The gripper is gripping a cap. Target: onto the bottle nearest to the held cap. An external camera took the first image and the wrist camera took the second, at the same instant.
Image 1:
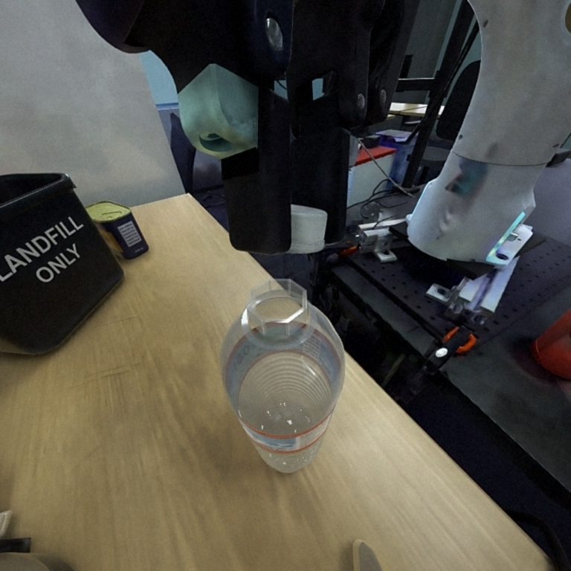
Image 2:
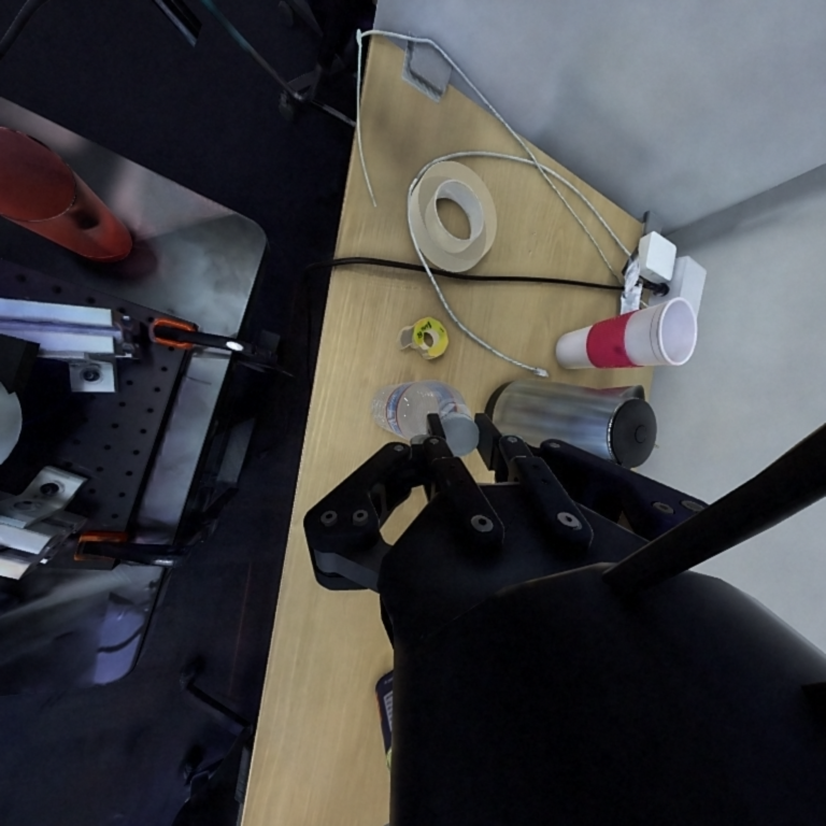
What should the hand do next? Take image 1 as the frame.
Swing the cap's back end 9 degrees left and 19 degrees closer to the camera, pivoting on its leading end. Shift the cap 3.9 mm left and 13.8 mm closer to the camera. Then slide it straight on.
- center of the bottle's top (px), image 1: (277, 298)
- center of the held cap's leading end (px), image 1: (284, 241)
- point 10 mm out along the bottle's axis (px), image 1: (275, 278)
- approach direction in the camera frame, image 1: [0.03, 0.72, 0.69]
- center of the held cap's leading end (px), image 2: (455, 432)
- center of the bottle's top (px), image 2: (458, 418)
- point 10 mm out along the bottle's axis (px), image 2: (465, 419)
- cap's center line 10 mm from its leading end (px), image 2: (458, 436)
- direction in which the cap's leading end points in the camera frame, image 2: [-0.03, -0.21, 0.98]
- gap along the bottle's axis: 15.6 mm
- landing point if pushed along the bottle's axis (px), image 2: (444, 429)
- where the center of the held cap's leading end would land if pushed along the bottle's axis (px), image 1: (285, 273)
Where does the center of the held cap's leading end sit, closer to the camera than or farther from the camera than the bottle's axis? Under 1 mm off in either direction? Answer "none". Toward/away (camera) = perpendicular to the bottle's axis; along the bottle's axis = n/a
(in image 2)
closer
